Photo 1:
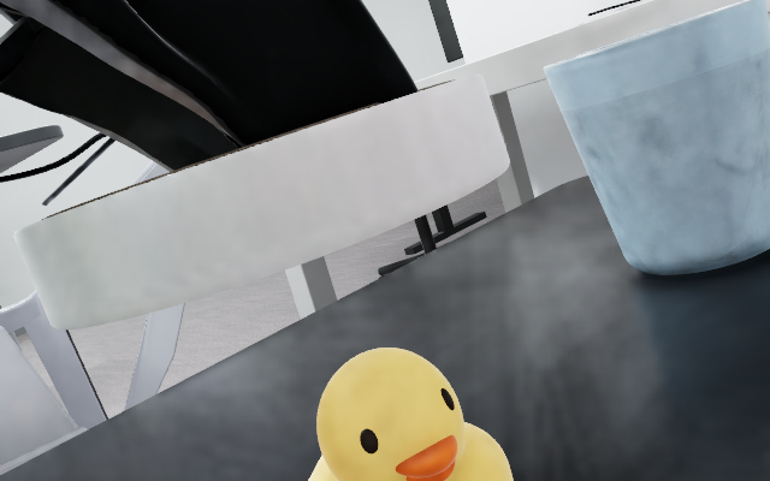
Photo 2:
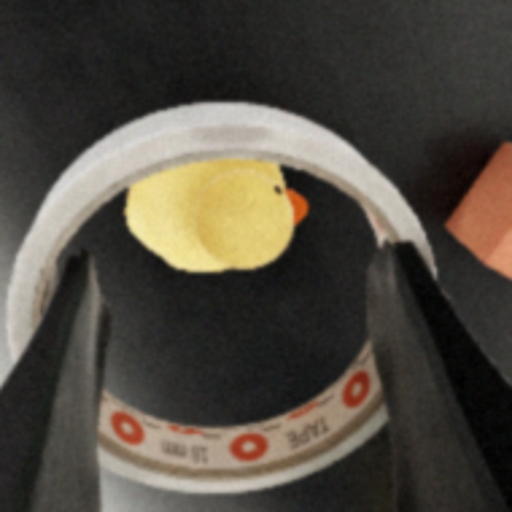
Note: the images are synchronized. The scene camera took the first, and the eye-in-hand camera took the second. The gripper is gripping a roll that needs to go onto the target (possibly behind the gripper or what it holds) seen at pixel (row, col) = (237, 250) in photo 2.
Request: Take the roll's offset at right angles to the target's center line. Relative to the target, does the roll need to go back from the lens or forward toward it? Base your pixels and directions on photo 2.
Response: Forward toward the lens, 3.0 mm.

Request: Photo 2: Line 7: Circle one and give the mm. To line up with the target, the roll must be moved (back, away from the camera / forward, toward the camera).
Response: Forward, toward the camera, 3.0 mm

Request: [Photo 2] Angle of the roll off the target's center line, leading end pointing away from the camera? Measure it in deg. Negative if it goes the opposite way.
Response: 0

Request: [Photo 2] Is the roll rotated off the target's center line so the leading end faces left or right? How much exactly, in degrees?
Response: right, 1°
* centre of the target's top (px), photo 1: [368, 357]
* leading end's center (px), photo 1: [288, 239]
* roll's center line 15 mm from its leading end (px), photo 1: [261, 165]
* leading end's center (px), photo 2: [226, 301]
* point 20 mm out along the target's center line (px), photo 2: [261, 268]
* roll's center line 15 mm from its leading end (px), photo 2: [233, 334]
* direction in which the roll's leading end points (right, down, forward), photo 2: [-0.16, -0.51, 0.84]
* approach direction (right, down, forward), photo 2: [-0.17, -0.50, 0.85]
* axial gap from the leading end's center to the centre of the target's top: 25.3 mm
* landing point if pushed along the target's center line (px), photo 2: [217, 257]
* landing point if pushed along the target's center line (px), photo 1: [331, 359]

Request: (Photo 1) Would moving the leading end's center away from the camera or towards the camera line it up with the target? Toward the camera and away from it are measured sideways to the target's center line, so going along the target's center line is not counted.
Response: towards

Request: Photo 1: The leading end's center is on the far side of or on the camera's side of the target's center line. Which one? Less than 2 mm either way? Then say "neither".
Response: far side
